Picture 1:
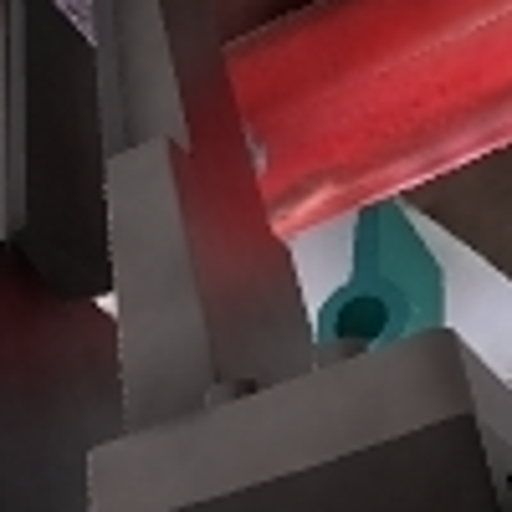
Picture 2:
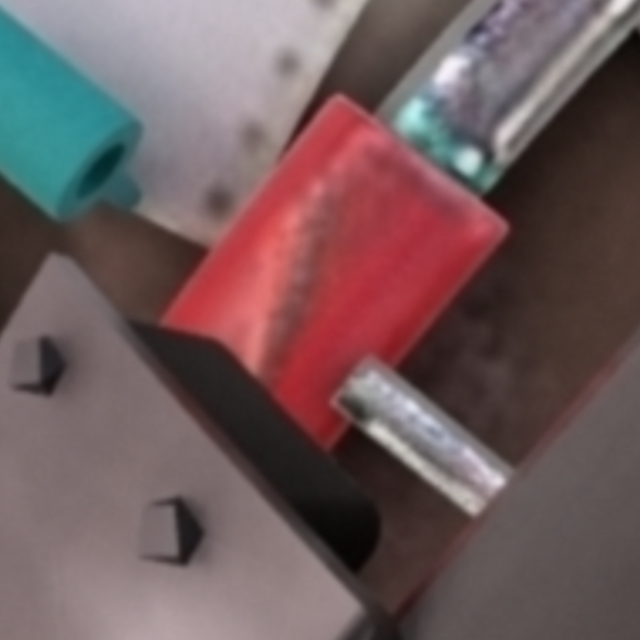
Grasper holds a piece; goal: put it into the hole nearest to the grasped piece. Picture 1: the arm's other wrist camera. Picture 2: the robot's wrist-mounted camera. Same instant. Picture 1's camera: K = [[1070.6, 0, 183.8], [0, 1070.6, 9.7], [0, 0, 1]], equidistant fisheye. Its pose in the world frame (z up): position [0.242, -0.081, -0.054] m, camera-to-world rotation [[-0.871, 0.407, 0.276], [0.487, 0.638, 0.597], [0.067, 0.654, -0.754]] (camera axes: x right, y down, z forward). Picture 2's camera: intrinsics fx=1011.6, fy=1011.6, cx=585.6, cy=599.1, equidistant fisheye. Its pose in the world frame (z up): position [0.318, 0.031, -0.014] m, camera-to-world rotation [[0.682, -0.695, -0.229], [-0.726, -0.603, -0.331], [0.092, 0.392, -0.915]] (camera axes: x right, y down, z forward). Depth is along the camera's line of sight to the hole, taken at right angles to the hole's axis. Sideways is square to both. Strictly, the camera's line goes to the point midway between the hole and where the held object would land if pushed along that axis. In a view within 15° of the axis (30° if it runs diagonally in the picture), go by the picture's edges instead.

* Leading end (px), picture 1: (240, 166)
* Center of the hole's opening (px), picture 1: (360, 320)
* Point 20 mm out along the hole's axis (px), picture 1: (315, 267)
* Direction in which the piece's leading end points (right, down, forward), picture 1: [0.50, 0.64, 0.58]
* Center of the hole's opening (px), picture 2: (100, 171)
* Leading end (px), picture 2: (349, 377)
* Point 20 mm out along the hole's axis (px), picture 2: (203, 257)
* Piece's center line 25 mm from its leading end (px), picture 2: (484, 485)
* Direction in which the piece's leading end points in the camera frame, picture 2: [-0.73, -0.58, -0.35]
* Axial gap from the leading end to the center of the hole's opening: 46.8 mm
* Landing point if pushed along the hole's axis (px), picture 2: (104, 173)
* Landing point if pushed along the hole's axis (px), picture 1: (360, 309)
